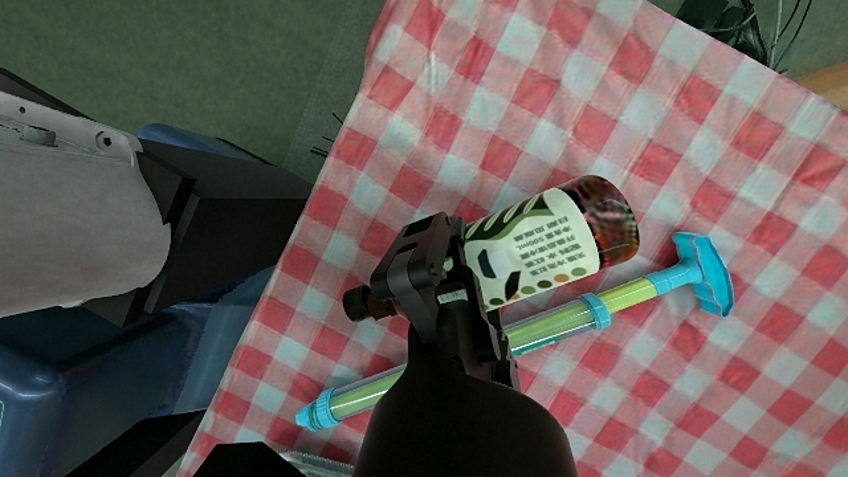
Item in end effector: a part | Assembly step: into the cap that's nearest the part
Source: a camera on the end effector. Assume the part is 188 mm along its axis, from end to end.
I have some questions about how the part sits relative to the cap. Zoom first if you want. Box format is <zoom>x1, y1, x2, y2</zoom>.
<zoom>310, 230, 450, 370</zoom>
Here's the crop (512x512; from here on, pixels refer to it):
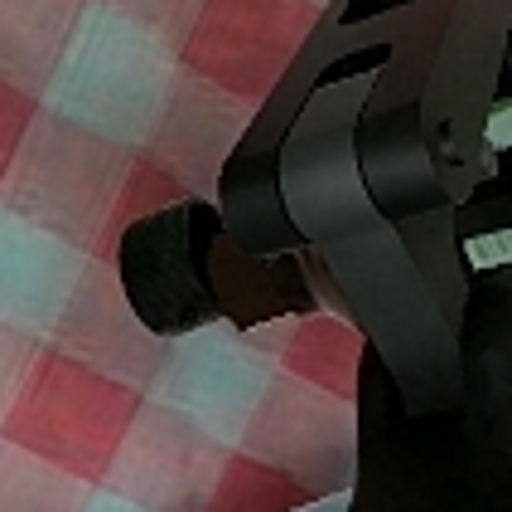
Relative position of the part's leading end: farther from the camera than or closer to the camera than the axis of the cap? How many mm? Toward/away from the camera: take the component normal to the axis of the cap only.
Unclear from this view: probably between 6.0 mm closer and 6.0 mm farther. I'd look again from closer, or from another side.
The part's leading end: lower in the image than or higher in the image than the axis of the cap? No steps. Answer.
Lower
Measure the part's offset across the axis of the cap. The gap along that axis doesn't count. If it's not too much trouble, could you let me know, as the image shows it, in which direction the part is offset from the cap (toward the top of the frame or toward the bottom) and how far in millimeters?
Toward the bottom of the frame, 7.9 mm
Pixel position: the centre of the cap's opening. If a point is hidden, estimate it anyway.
(214, 252)
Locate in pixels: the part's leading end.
(234, 282)
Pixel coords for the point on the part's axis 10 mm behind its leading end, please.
(273, 266)
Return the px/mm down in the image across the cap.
4.4
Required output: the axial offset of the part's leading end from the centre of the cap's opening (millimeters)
3.2
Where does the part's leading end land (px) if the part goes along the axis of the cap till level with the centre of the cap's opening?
(222, 287)
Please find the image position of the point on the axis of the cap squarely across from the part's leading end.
(226, 247)
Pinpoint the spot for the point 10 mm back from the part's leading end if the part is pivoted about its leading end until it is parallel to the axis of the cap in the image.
(273, 265)
